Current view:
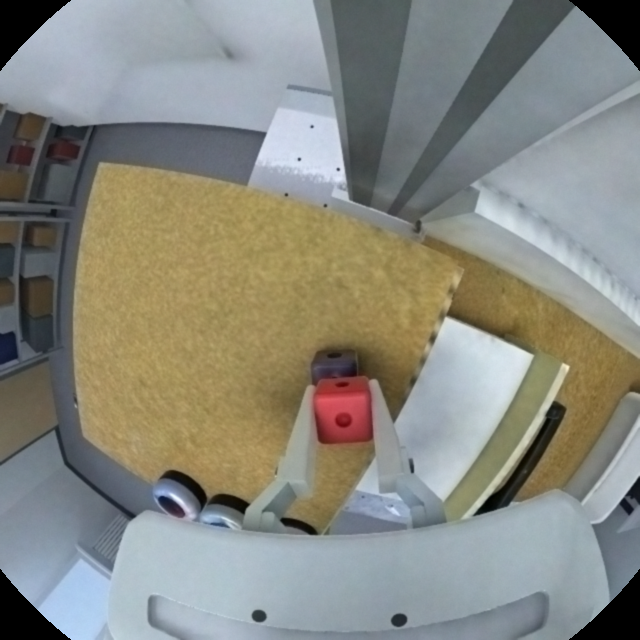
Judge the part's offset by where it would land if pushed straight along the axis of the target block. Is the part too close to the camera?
No.
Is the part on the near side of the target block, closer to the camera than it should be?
No
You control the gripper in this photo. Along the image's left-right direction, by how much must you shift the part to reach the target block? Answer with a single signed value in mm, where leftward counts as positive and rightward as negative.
+9 mm
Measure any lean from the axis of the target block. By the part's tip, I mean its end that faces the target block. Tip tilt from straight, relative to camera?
7° away from the camera.
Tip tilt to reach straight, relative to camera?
7° toward the camera.
